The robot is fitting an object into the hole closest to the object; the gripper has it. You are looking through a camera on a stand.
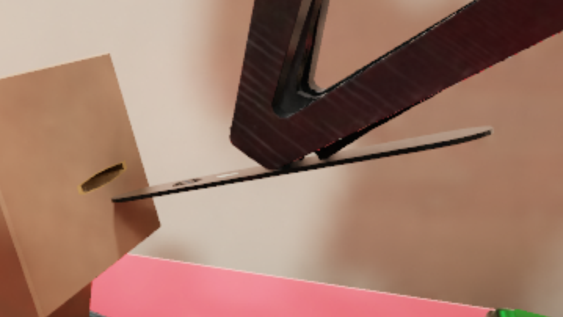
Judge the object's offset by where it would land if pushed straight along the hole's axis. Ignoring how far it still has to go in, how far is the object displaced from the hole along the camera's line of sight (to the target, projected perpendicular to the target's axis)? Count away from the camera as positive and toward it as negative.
+3.2 mm
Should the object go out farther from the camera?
No
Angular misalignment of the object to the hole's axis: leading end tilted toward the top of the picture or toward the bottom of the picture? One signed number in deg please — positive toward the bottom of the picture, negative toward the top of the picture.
-1
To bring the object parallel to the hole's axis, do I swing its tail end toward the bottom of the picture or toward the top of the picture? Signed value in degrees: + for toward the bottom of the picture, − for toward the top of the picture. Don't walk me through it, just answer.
-1
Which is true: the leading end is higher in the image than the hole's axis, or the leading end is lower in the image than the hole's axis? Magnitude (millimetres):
5.0 mm lower
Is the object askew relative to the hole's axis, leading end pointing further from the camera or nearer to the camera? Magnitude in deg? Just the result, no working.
0°
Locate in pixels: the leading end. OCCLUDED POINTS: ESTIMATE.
x=118, y=197
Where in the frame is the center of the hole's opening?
x=103, y=177
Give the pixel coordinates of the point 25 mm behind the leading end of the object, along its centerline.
x=219, y=179
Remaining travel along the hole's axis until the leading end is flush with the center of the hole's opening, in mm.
0.6 mm
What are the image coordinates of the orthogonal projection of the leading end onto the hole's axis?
x=106, y=176
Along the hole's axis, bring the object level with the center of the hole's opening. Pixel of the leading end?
x=115, y=197
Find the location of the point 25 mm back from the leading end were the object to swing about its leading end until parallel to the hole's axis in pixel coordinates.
x=219, y=177
